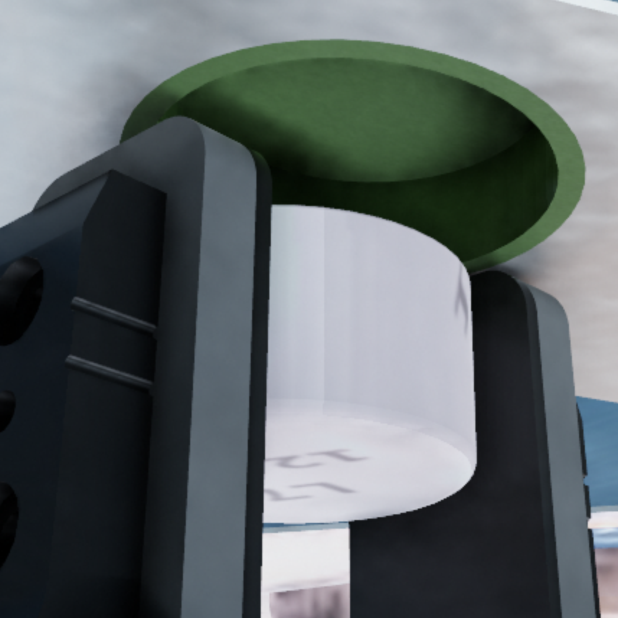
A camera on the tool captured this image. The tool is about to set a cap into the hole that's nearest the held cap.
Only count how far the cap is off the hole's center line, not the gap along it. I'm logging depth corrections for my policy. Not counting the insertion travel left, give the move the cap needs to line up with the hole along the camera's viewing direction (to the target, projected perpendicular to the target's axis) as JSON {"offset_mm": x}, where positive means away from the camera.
{"offset_mm": -9}

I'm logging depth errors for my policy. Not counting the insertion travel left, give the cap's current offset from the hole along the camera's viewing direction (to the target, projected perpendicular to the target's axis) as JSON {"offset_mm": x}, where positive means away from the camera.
{"offset_mm": 9}

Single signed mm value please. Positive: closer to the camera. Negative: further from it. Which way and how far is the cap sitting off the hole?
-9

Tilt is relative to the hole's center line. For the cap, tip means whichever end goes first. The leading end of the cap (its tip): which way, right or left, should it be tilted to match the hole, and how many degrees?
Right, 3°

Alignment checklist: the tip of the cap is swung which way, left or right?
left

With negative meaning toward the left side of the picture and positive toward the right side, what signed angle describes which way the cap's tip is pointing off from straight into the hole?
-3°

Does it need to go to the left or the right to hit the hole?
right

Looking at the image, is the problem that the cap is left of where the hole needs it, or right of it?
It's left of it.

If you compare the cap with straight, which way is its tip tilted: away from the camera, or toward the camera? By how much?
Toward the camera, 3 degrees
